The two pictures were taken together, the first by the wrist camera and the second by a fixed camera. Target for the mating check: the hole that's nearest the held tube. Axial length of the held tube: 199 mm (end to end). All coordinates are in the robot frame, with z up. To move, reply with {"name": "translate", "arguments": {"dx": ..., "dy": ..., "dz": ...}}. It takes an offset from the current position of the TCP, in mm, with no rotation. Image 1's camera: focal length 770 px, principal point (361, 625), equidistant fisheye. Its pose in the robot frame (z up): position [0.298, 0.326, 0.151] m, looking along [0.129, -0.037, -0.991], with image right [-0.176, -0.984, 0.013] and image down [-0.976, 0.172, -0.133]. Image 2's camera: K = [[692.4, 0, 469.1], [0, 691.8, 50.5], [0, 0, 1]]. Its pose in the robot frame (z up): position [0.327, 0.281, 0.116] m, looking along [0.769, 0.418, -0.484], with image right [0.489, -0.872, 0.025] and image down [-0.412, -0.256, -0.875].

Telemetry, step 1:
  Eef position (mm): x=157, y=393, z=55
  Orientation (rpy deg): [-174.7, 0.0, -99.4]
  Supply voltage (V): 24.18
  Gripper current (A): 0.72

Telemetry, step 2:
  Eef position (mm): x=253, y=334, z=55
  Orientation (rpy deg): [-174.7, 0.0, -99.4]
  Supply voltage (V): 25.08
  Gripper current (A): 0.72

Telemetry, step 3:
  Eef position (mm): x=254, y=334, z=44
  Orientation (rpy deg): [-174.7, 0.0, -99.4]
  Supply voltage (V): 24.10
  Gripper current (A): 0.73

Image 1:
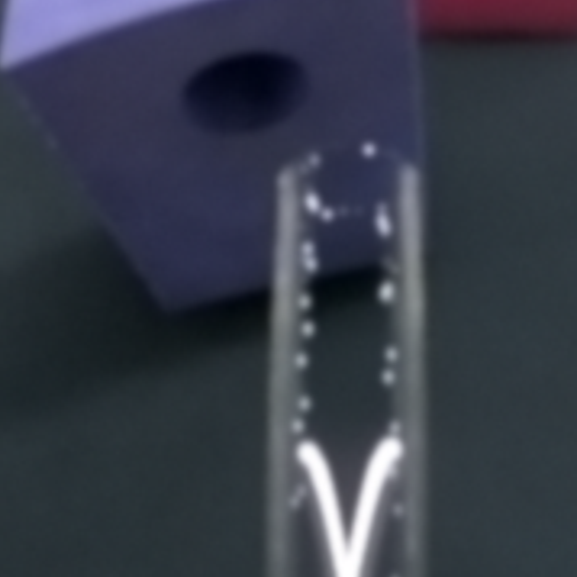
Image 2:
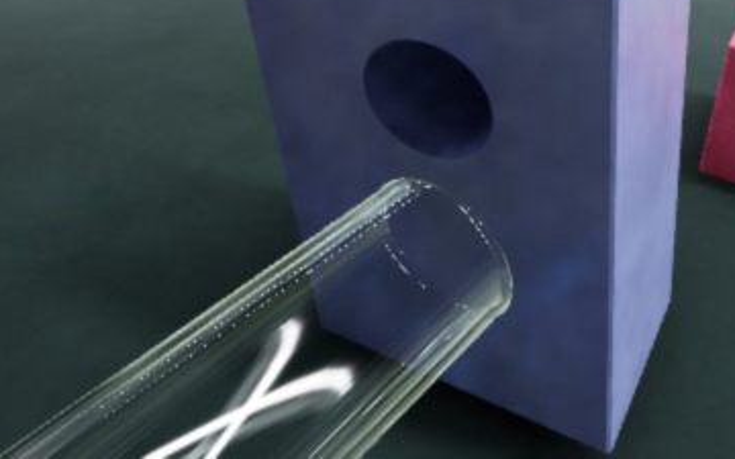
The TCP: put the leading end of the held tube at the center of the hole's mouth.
{"name": "translate", "arguments": {"dx": 17, "dy": 13, "dz": 6}}
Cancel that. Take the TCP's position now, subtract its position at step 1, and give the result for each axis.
x=97, y=-59, z=-11
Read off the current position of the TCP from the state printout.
x=254, y=334, z=44
